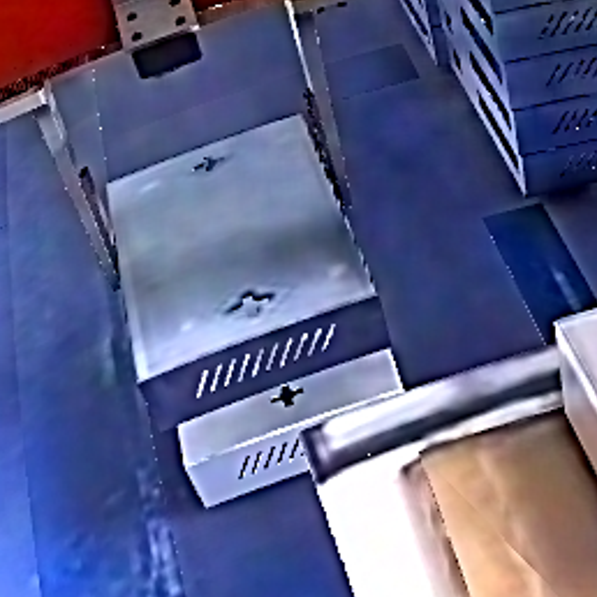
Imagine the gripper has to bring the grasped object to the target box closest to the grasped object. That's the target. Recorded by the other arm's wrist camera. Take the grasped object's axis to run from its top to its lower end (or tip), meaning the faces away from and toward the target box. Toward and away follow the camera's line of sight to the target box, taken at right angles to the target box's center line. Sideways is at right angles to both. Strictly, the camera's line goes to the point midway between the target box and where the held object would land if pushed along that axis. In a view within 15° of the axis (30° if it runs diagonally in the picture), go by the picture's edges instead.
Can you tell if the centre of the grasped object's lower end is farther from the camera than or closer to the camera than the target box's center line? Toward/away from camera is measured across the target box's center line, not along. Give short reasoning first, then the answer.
Lower end at (242, 277), target box at (263, 309)
Gap along the axis ≈ 26.4 mm
Pushed straight on, it lands at (259, 320)
Its miss has a component of 8.7 px closer to the camera
Scale that way ≈ 1.31 px/mm
Offset = 8.7 / 1.31 = 6.6 mm
So: Closer
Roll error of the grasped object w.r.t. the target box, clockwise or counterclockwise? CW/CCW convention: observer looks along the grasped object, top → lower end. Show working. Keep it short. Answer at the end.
Across its lower end, its midline runs from (139, 318) to (348, 241)
Matched to the target box, that would run from (139, 316) to (349, 243)
So it's rolled about 2° counterclockwise
So: Counterclockwise
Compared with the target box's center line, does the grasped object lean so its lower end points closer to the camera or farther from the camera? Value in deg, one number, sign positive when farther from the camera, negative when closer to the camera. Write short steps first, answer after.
Lower end at (242, 277)
20 mm back along its center line: (230, 242)
If it were straight, that would be at (230, 244)
The difference has a component of 1.0 px farther from the camera
At about 1.27 px/mm, that's 1.0 / 1.27 = 0.8 mm
Its top leans asin(0.8 / 20) = 2° that way, so its lower end points closer to the camera
So: -2
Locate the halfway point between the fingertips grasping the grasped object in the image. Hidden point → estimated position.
(230, 237)
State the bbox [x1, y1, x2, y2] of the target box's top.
[148, 184, 404, 468]
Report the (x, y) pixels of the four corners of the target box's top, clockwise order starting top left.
(148, 249), (333, 184), (404, 389), (183, 468)
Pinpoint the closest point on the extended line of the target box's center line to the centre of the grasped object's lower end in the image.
(247, 267)
